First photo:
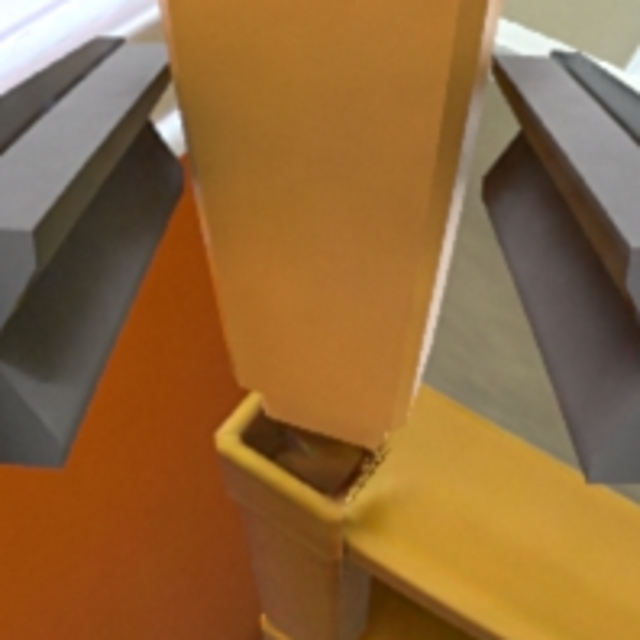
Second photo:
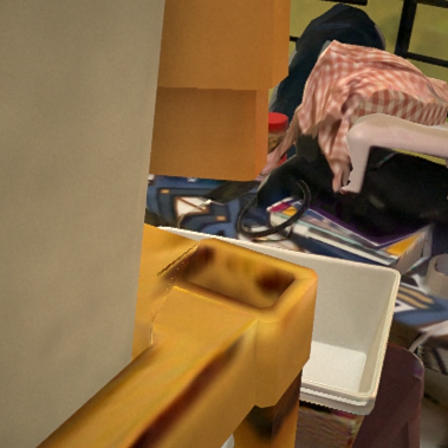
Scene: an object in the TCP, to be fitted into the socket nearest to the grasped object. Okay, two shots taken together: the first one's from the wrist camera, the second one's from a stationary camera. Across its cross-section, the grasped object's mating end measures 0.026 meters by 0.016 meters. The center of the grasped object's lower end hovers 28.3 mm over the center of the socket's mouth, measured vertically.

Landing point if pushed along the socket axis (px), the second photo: (209, 268)
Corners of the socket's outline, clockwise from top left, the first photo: (277, 387), (371, 445), (329, 501), (234, 439)
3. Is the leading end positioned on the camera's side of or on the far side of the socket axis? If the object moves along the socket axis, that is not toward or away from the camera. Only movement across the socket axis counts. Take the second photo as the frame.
Far side
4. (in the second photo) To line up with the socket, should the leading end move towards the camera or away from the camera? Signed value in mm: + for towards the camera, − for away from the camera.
4
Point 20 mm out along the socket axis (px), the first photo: (300, 400)
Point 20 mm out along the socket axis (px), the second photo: (237, 206)
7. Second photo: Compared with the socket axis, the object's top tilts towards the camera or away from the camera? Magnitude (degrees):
Away, 7°
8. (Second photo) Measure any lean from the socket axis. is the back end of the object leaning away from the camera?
yes
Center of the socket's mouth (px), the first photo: (302, 442)
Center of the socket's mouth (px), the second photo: (237, 276)
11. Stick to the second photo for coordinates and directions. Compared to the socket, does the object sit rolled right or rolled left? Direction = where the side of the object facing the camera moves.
Right
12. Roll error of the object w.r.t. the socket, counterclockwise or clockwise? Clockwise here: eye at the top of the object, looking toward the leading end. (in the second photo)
Counterclockwise
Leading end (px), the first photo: (332, 398)
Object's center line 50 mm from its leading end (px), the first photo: (333, 276)
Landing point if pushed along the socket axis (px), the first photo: (332, 458)
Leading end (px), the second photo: (207, 167)
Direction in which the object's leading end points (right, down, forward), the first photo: [-0.01, 0.53, 0.85]
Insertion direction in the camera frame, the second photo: [0.00, 0.82, 0.58]
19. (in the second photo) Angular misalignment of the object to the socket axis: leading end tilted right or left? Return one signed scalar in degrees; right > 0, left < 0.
0
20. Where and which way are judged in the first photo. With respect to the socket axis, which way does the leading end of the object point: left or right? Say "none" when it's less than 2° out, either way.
none
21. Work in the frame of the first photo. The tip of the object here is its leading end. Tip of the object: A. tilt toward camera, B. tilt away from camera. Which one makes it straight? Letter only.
A
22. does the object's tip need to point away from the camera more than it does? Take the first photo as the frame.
no
